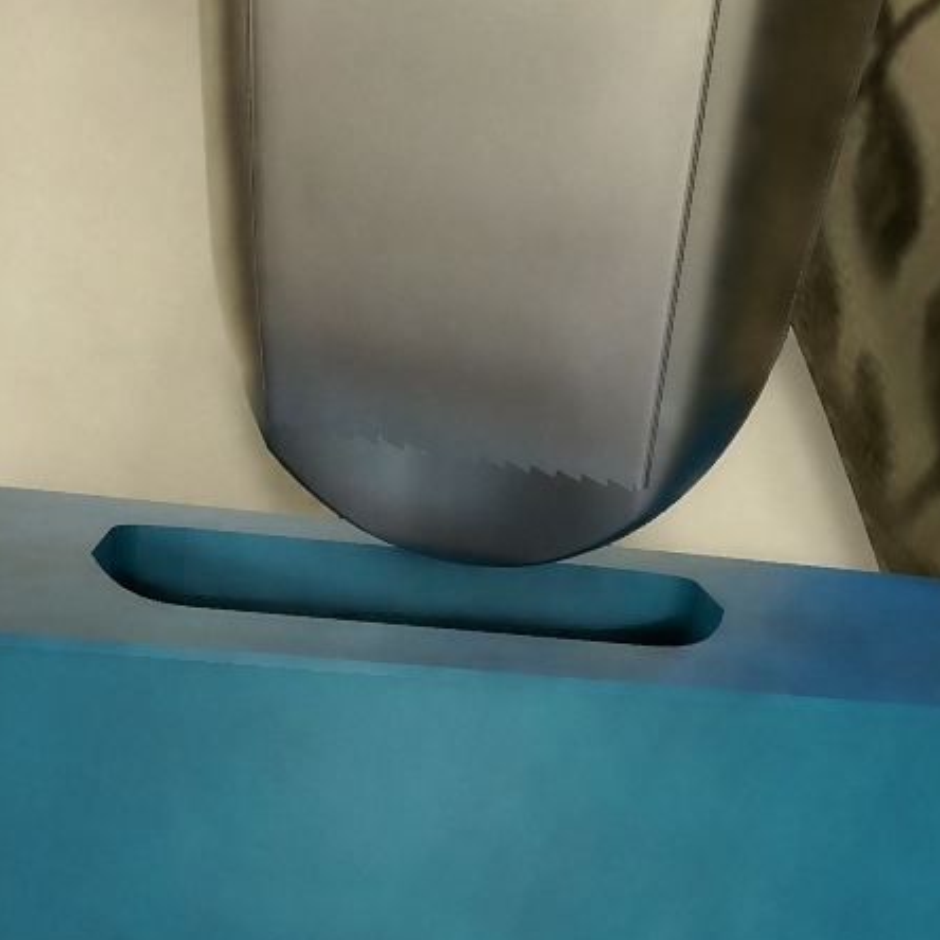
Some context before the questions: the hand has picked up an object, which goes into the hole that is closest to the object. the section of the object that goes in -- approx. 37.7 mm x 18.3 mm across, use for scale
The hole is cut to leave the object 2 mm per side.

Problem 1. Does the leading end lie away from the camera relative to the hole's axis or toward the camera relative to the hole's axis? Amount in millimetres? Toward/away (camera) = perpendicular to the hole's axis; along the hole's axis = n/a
Toward, 0.6 mm
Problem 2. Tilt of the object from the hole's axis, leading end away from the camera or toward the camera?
Away
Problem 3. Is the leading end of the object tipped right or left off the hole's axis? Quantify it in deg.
0°
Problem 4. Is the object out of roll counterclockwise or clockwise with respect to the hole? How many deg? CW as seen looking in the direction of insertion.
Clockwise, 20°
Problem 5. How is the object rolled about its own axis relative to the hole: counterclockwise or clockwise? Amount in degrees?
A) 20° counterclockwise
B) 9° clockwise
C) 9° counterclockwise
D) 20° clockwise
D
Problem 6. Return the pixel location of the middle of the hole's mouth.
[420, 583]
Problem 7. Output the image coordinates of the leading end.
[472, 546]
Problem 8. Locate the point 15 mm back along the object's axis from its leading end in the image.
[494, 311]
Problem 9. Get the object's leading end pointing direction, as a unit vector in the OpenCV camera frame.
[-0.13, 0.91, 0.40]
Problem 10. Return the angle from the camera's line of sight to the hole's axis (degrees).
77°
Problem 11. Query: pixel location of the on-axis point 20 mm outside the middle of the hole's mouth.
[449, 269]
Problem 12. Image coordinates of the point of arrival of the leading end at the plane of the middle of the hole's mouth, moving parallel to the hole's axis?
[467, 590]
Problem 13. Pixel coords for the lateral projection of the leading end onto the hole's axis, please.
[424, 538]
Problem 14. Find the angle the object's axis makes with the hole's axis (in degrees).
6°
